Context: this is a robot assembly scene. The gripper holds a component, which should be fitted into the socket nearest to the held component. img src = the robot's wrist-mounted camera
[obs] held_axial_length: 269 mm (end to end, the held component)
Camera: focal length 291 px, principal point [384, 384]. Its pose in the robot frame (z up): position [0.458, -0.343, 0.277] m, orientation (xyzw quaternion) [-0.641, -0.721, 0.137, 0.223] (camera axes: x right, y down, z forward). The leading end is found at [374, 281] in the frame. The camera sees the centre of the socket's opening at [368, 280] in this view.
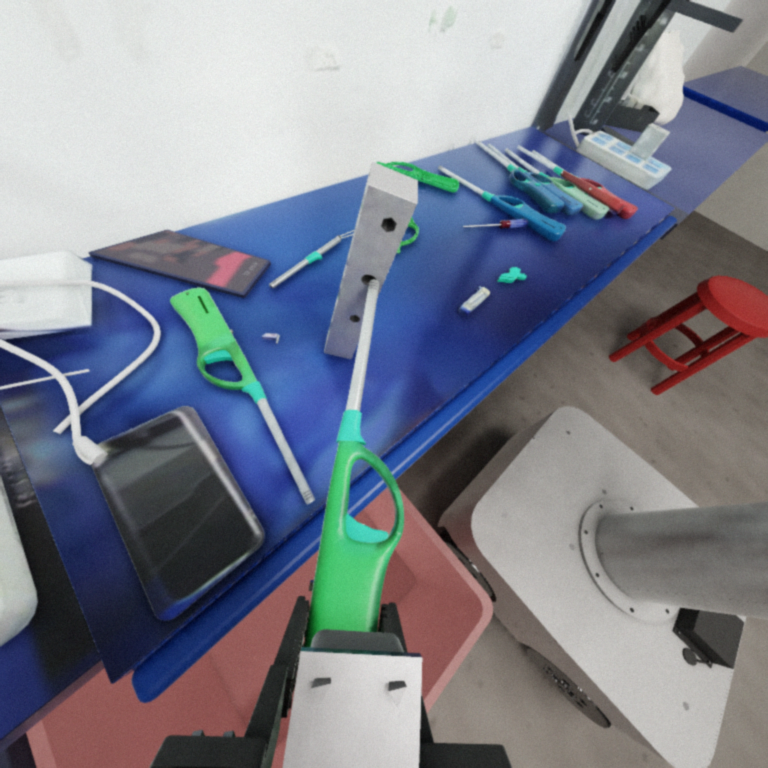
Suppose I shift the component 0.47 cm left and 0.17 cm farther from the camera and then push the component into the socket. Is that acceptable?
No. Tilt the component's tail end 5° closer to the camera, pivoting on its leading end. Then make that move, and push it straight in.
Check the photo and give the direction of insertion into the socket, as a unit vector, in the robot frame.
[-1.00, -0.01, 0.00]
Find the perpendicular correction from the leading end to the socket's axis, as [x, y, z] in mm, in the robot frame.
[0.1, -4.6, -1.8]
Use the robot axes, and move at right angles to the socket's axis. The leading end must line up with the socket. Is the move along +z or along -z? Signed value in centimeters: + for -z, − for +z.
0.18
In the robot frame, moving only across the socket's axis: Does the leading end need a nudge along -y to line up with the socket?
yes
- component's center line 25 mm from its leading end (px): [371, 307]
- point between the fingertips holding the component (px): [345, 616]
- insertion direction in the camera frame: [0.07, -0.87, 0.50]
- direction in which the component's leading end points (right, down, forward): [0.09, -0.91, 0.42]
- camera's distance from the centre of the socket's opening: 24.5 cm
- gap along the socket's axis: 0.30 cm
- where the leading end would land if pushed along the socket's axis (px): [375, 279]
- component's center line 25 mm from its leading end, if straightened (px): [371, 305]
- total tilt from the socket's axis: 5°
